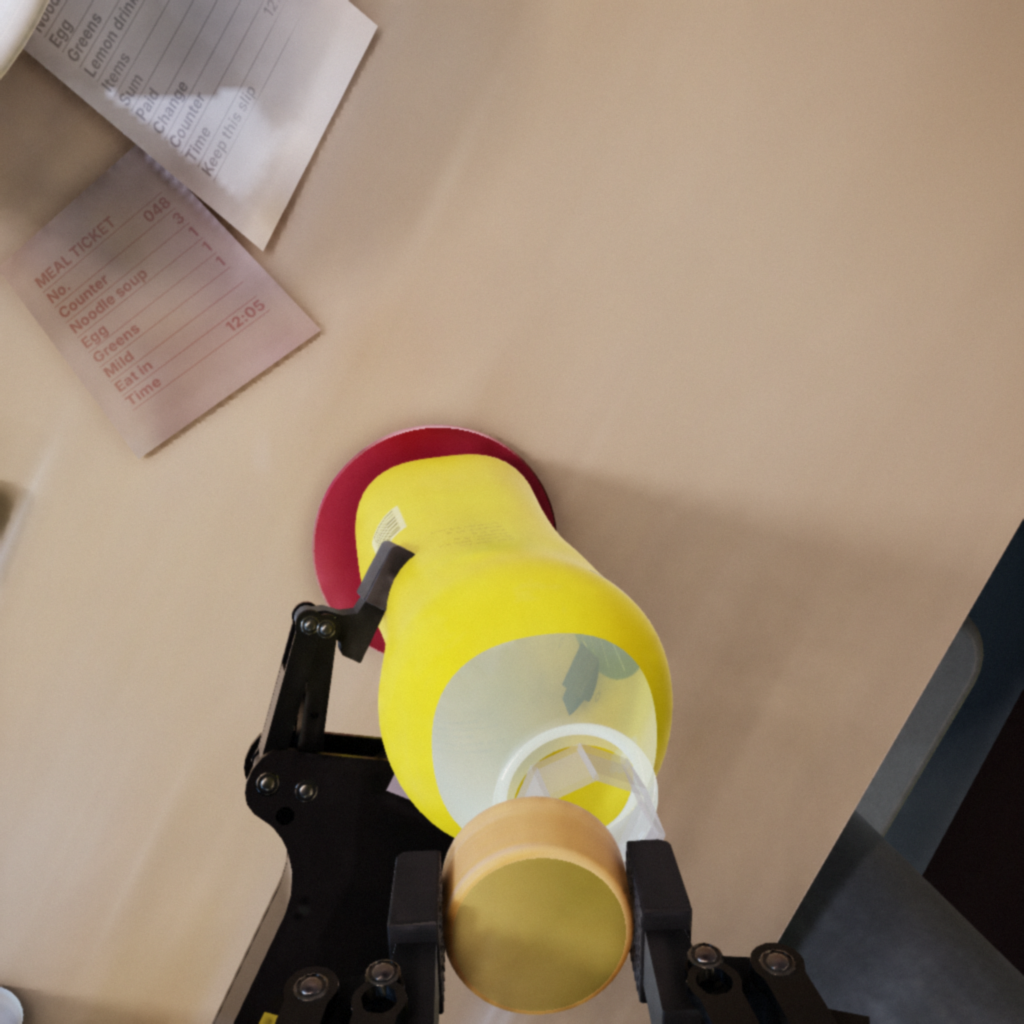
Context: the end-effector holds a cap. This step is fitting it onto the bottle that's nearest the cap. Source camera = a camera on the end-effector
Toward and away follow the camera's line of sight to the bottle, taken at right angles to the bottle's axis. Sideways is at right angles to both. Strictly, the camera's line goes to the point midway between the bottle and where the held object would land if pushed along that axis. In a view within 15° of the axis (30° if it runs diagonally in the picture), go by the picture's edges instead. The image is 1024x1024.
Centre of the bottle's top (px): (595, 841)
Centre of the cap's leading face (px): (533, 877)
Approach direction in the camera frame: [-0.18, -0.22, 0.96]
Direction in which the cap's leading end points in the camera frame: [-0.04, -0.24, 0.97]
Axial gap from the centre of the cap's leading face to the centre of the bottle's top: 3.8 mm
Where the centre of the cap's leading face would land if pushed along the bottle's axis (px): (528, 866)
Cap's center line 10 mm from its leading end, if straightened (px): (545, 910)
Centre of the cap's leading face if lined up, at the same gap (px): (600, 852)

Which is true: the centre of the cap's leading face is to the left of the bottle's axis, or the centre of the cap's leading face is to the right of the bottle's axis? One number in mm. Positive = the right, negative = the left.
-12.5

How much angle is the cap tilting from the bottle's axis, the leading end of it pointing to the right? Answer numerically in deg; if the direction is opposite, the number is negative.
8

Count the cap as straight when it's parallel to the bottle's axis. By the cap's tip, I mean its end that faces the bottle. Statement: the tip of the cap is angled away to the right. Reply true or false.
true
